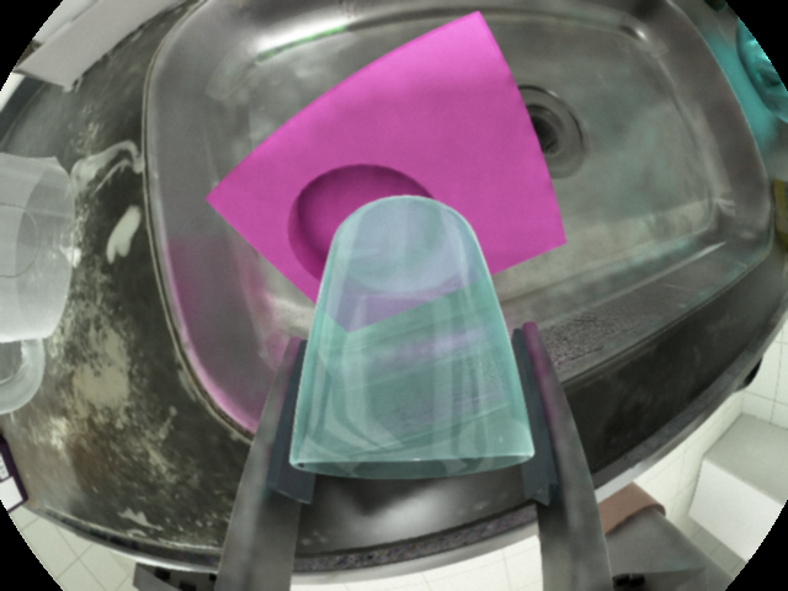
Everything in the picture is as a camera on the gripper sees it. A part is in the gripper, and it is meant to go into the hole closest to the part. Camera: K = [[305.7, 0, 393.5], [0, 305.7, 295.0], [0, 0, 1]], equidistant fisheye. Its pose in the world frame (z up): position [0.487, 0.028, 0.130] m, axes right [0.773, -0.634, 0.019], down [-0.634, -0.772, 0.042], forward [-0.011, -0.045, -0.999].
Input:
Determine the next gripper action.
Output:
Tilt the part's tail end 7 deg closer to the camera, pivoting on its leading end. Move the part 14 mm left. Then guide it straight in.
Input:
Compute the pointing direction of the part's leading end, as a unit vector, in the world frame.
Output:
[0.49, 0.59, -0.64]
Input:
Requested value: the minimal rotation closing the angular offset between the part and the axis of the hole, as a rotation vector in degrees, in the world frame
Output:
[-6, 4, 0]
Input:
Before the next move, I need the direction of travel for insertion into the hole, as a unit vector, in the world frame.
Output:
[0.44, 0.52, -0.73]
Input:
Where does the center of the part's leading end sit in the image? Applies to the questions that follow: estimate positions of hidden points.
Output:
(404,252)
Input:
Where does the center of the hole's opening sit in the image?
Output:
(364,239)
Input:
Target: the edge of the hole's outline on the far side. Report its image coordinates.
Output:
(365,295)
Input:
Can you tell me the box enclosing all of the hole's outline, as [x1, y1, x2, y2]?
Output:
[287, 164, 444, 295]
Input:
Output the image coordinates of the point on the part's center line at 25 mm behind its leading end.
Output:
(406,311)
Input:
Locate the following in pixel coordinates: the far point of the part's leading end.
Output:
(399,295)
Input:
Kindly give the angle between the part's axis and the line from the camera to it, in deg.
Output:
45
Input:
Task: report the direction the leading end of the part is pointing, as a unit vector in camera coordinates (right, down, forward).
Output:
[-0.01, -0.79, 0.61]
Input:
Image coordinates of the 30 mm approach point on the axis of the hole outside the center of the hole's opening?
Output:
(358,298)
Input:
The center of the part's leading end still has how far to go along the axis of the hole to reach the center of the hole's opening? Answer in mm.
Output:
6 mm
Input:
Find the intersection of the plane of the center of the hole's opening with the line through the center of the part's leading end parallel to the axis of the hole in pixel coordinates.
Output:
(403,242)
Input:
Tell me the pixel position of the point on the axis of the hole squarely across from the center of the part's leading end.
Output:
(363,249)
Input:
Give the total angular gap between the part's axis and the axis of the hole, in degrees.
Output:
7
